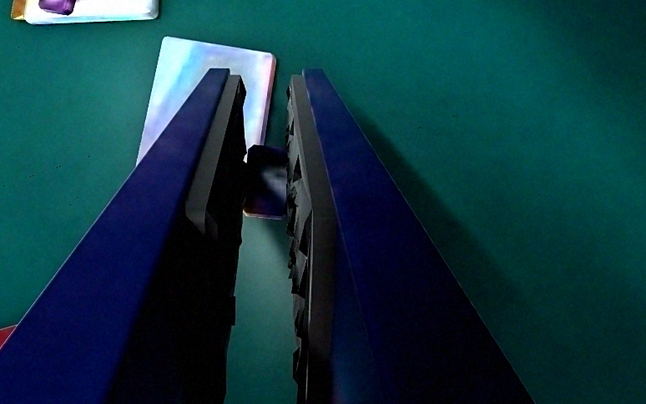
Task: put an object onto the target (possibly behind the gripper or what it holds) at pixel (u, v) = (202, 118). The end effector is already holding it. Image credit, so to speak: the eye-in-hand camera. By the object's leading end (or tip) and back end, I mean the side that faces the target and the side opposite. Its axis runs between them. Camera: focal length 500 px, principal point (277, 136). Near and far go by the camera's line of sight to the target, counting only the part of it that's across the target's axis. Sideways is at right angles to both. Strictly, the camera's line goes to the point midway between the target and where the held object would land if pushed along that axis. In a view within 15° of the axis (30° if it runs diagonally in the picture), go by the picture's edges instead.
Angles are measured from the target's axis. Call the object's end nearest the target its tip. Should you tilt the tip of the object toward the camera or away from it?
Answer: toward

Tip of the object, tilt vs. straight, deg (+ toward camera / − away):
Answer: -8.0°

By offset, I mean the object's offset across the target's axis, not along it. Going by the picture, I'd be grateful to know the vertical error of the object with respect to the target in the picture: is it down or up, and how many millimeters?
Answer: Down, 5.1 mm

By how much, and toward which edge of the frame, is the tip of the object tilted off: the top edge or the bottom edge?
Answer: 6.7° toward the bottom edge

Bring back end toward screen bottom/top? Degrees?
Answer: Toward screen bottom, 6.7°

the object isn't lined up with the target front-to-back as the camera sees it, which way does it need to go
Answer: back, away from the camera

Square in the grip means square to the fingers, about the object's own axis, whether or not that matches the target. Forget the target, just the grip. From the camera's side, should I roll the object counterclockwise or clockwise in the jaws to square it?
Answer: counterclockwise
